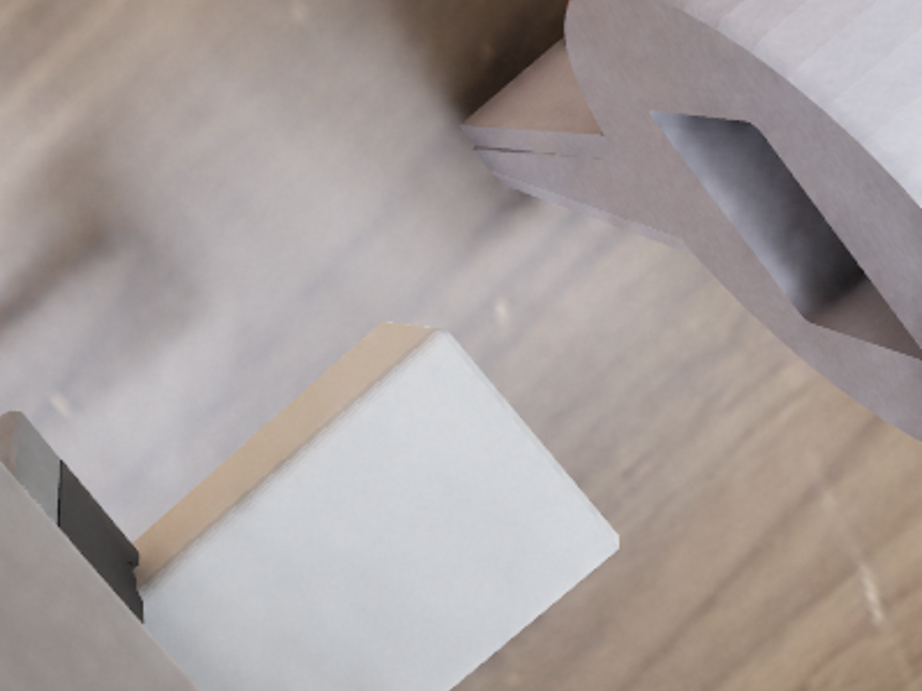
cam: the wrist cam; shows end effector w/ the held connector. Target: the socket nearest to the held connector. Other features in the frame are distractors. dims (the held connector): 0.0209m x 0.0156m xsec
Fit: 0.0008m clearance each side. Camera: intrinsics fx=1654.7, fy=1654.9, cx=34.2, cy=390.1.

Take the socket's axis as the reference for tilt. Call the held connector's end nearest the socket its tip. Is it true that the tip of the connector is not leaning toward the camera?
Yes
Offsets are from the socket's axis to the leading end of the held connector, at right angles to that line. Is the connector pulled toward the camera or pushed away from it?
pulled
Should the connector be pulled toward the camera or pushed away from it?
pushed
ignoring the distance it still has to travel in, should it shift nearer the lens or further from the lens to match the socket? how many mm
further from the lens, 2.3 mm
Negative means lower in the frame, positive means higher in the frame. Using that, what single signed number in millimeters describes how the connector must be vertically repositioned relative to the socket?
-2.2 mm
